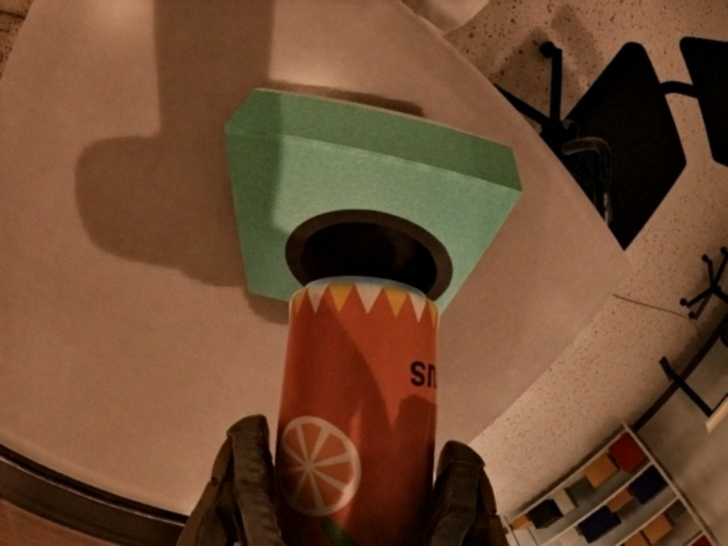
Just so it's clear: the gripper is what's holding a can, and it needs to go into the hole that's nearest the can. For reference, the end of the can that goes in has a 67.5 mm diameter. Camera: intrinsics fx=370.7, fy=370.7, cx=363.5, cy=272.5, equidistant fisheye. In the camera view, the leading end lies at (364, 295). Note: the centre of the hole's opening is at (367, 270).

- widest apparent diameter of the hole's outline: 138 px
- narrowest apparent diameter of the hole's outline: 82 px
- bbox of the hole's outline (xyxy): [300, 222, 436, 306]
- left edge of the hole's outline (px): (299, 258)
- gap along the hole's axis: 17.9 mm
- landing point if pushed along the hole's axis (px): (370, 264)
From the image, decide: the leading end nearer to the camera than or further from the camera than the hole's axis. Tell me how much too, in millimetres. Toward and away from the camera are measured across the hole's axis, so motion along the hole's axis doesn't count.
5.2 mm nearer
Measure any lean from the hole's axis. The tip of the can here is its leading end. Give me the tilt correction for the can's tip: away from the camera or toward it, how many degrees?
Away from the camera, 15°
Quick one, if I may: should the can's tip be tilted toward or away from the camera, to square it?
Away
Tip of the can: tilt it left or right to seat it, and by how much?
Right by 6°
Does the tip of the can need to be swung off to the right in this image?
Yes.
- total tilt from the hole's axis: 16 deg
